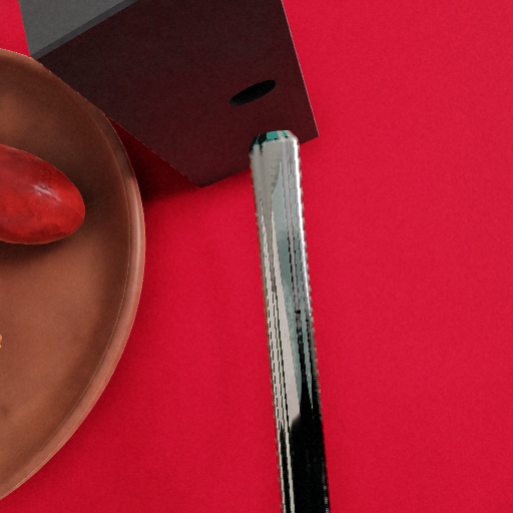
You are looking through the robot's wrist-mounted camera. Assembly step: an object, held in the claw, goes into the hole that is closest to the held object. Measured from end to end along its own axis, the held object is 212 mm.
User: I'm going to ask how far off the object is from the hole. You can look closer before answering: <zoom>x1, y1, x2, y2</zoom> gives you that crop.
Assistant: <zoom>110, 0, 430, 320</zoom>
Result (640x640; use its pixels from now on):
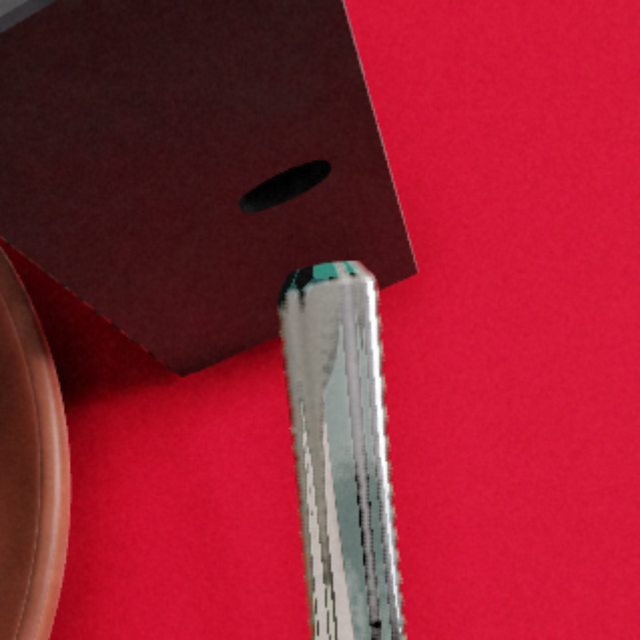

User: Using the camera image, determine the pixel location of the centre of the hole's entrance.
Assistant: [284, 187]

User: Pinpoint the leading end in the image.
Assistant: [325, 269]

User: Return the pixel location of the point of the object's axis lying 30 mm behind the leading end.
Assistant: [346, 558]

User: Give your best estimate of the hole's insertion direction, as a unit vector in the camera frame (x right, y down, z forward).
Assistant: [-0.31, -0.92, 0.24]

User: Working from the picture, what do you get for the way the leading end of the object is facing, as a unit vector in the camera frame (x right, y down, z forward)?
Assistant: [-0.07, -0.99, 0.10]

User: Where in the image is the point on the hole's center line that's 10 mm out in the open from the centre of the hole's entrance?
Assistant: [311, 259]

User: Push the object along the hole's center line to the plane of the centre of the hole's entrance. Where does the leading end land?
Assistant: [280, 150]

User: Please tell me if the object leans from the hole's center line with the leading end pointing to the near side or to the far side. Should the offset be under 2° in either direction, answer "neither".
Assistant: Near side

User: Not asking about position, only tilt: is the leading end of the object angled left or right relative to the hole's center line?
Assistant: Right

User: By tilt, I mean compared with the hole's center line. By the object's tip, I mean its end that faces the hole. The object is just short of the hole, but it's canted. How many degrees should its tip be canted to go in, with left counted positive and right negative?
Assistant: +15°

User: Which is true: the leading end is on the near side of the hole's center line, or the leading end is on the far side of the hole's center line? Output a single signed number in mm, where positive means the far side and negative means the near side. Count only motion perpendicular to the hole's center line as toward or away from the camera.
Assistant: -6.1
